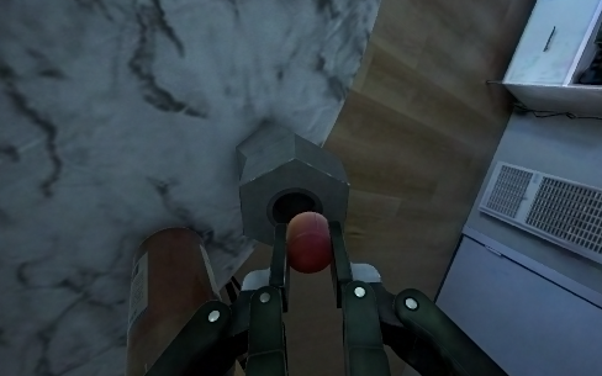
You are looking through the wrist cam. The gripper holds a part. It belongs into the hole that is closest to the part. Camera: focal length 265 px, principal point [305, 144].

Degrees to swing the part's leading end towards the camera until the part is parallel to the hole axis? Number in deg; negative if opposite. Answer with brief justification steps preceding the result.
If it were straight, the part would be seen about 43° from end-on
It's seen about 35° from end-on
Its tail end leans 43 - 35 = 8° nearer to the camera, so its leading end points further from the camera
Answer: 8
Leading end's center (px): [308, 231]
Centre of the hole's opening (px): [294, 211]
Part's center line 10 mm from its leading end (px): [309, 242]
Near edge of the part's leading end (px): [307, 211]
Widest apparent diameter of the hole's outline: 45 px
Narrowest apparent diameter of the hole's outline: 36 px
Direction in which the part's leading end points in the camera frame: [-0.05, -0.28, 0.96]
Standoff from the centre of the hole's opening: 18.7 mm
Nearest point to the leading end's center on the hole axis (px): [295, 232]
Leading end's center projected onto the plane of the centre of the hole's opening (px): [306, 209]
